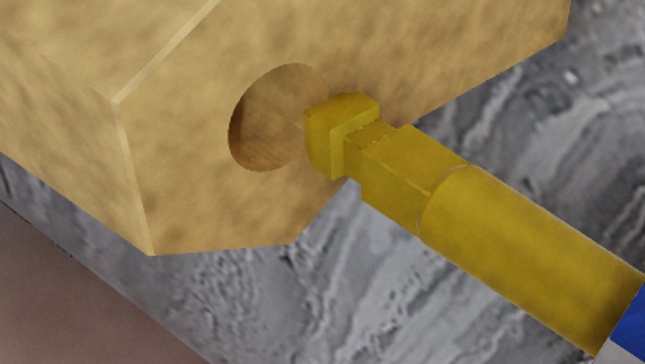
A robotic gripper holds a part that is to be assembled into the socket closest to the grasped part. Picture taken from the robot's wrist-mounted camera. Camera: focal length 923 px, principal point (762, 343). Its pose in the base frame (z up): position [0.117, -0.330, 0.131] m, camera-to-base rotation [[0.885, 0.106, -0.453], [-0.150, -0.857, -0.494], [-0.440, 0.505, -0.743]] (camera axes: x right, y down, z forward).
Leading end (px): (321, 119)
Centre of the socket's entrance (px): (280, 118)
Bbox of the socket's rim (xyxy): [227, 63, 328, 172]
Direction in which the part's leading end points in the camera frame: [-0.83, -0.54, 0.11]
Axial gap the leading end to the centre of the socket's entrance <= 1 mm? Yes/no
Yes
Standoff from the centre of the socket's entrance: 0 mm
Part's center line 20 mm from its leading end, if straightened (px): (444, 201)
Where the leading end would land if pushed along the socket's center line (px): (321, 119)
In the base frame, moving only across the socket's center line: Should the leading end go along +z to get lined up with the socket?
Yes
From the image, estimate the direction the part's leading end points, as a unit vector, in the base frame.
[-0.84, 0.54, 0.01]
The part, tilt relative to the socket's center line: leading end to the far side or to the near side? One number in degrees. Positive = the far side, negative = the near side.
-1
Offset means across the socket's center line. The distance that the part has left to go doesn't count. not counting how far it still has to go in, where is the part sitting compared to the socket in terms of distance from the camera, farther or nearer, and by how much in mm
farther, 6 mm
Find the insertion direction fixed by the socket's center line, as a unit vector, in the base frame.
[-0.85, 0.53, 0.00]
